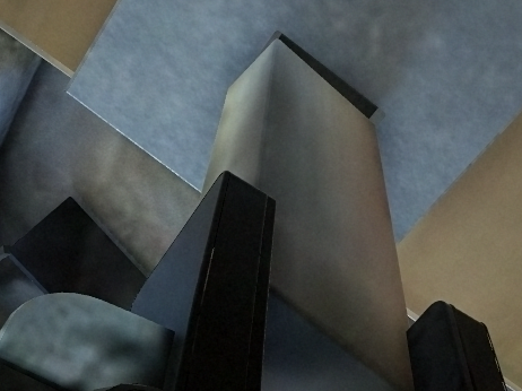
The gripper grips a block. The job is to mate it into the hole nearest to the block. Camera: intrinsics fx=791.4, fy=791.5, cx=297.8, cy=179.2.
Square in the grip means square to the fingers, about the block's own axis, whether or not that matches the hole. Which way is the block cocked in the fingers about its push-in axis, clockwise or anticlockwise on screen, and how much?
clockwise, 9°
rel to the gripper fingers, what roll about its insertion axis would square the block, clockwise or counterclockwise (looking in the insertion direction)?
counterclockwise
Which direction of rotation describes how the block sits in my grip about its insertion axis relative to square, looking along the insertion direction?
Clockwise
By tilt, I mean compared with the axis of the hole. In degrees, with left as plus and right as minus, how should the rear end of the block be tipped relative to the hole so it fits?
+11°
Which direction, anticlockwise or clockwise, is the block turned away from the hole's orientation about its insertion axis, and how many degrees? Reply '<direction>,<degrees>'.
clockwise,8
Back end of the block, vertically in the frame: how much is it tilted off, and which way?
6°, down
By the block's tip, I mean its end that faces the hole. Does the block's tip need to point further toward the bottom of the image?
Yes
